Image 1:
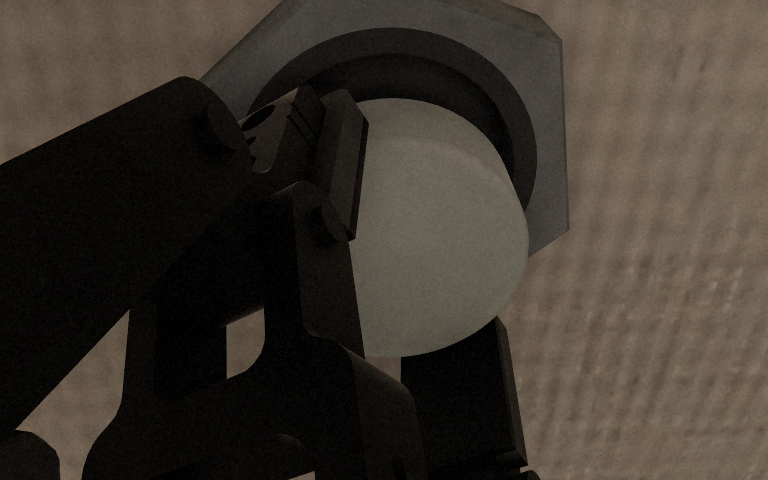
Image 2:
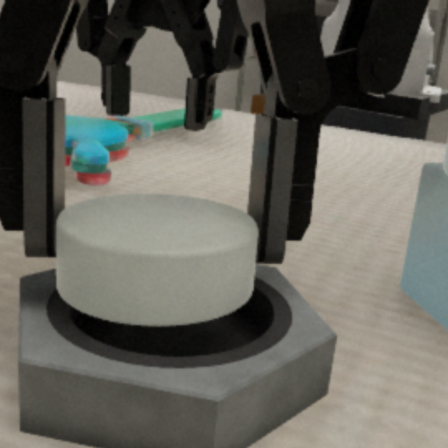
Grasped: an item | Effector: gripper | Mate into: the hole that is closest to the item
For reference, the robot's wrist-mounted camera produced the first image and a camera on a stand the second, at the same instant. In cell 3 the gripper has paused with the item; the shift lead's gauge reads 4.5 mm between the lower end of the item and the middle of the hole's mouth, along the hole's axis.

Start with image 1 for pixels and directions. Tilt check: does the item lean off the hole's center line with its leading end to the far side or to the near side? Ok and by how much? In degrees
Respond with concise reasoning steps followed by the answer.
Leading end at (389, 210)
10 mm back along its center line: (392, 237)
If it were straight, that would be at (393, 236)
The difference has a component of 1.1 px to the far side
At about 4.27 px/mm, that's 1.1 / 4.27 = 0.3 mm
Its tail end leans asin(0.3 / 10) = 2° that way, so its leading end points to the near side
Final answer: near side, 2°
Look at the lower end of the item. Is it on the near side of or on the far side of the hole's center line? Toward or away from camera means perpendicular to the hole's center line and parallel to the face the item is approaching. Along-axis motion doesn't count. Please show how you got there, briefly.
Image 1: leading end at (389, 210), hole at (387, 178)
Image 2: leading end at (157, 284), hole at (173, 303)
Let g be the gap along the axis, d the offset away from image 1's camera, and s the offset to the right in image 1
s ≈ -0.5 mm
In image 1 it looks 6.5 mm out along the axis: 0.47 g + 0.88 d = 6.5
In image 2 it looks 5.0 mm out along the axis: 0.9 g + 0.15 d - 0.42 s = 5.0
Solving: g = 4.5 mm, d = 5.0 mm
Final answer: far side
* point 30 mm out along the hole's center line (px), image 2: (181, 194)
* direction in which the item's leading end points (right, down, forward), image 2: [-0.09, 0.95, 0.31]
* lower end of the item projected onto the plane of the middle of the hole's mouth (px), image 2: (156, 299)
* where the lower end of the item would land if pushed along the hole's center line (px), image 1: (388, 199)
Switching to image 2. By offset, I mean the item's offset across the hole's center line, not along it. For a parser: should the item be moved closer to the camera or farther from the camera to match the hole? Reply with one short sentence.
It should be moved closer to the camera.
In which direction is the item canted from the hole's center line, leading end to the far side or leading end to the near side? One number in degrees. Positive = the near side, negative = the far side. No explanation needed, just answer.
1
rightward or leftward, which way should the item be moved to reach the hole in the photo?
rightward
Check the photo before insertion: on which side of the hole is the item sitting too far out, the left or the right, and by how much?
The left, 4.5 mm
